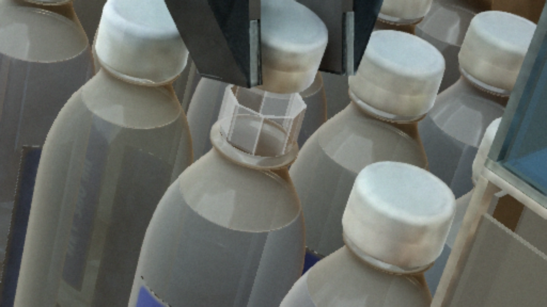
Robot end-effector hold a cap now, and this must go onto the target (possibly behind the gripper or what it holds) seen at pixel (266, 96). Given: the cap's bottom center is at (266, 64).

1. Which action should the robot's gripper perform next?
Swing the cap's back end 4° to the left and 3° further from the camera, pivoting on its bottom. Move the cap 2.8 mm to the right and 5.4 mm nearer to the camera. Then guide it straight on.

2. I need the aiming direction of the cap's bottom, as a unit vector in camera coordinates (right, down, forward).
[-0.30, 0.77, 0.56]

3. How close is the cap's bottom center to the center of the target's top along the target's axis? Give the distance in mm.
8.6 mm

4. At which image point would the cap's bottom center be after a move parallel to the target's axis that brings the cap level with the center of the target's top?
(260, 86)

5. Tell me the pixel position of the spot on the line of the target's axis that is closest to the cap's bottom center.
(272, 74)

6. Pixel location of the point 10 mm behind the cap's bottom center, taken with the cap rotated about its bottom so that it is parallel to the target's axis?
(273, 38)

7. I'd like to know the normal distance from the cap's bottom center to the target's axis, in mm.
6.1
